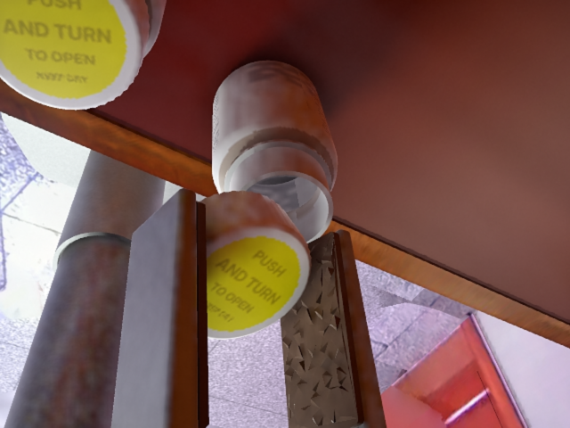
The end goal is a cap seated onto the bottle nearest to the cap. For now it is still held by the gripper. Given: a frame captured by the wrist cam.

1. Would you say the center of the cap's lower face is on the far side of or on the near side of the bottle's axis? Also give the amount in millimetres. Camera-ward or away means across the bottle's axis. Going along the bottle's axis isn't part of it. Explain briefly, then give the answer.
Leading end at (227, 250), bottle at (282, 214)
Gap along the axis ≈ 18.0 mm
Pushed straight on, it lands at (226, 209)
Its miss has a component of 9.0 px to the near side
Scale that way ≈ 2.66 px/mm
Offset = 9.0 / 2.66 = 3.4 mm
Final answer: Near side, 3.4 mm

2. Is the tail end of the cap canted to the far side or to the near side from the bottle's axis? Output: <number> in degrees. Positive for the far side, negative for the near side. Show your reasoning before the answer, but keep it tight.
Leading end at (227, 250)
10 mm back along its center line: (238, 273)
If it were straight, that would be at (227, 277)
The difference has a component of 1.1 px to the near side
At about 2.83 px/mm, that's 1.1 / 2.83 = 0.4 mm
Its tail end leans asin(0.4 / 10) = 2° that way, so its leading end points to the far side
Final answer: -2

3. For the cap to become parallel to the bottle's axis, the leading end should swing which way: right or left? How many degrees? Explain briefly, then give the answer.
Leading end at (227, 250)
10 mm back along its center line: (238, 273)
If it were straight, that would be at (227, 277)
The difference has a component of 11.6 px right
At about 3.95 px/mm, that's 11.6 / 3.95 = 2.9 mm
Its tail end leans asin(2.9 / 10) = 17° that way, so its leading end points left
Final answer: Right, 17°
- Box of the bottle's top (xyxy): [230, 170, 333, 252]
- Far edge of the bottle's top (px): (284, 252)
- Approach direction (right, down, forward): [-0.10, -0.62, 0.78]
